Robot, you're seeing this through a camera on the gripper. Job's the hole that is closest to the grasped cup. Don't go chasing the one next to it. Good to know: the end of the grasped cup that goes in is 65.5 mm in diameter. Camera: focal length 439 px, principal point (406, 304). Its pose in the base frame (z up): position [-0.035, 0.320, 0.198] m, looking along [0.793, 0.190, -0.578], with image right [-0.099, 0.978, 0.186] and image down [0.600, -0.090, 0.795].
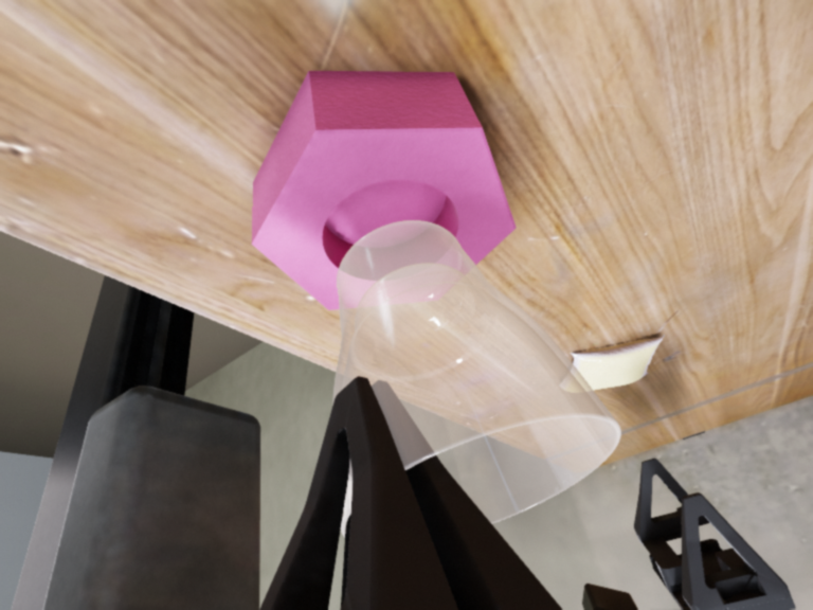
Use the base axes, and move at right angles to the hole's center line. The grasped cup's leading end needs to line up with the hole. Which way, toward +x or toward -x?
-x
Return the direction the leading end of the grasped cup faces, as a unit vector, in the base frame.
[0.10, -0.08, -0.99]
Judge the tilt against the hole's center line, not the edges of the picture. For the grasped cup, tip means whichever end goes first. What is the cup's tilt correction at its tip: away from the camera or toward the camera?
The tip needs 4° toward the camera.
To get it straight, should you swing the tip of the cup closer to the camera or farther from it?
closer
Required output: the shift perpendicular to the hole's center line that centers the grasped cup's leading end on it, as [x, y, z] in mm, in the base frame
[-5.6, -1.2, 0.0]
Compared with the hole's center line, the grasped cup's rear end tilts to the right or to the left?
right
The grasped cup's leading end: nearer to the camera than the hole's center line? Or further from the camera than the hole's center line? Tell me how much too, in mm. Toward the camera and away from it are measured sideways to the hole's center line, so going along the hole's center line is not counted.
further, 5.7 mm
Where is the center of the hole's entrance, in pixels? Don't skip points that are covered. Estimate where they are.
(391, 236)
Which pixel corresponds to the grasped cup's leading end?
(399, 269)
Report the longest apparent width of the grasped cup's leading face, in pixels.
125 px
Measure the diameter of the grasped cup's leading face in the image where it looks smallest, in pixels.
87 px
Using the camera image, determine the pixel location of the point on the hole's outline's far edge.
(401, 278)
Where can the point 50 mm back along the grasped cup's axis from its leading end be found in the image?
(431, 352)
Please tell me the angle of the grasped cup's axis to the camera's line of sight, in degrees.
46 deg
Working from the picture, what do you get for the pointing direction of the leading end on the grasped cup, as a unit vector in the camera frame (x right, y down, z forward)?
[-0.27, -0.72, 0.64]
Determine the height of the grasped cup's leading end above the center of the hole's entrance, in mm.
16.9 mm
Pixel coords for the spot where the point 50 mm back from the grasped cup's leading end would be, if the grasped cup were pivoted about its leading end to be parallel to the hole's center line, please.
(420, 360)
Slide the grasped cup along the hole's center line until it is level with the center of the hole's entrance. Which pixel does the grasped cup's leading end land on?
(393, 244)
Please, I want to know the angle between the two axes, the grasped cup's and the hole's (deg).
7 deg
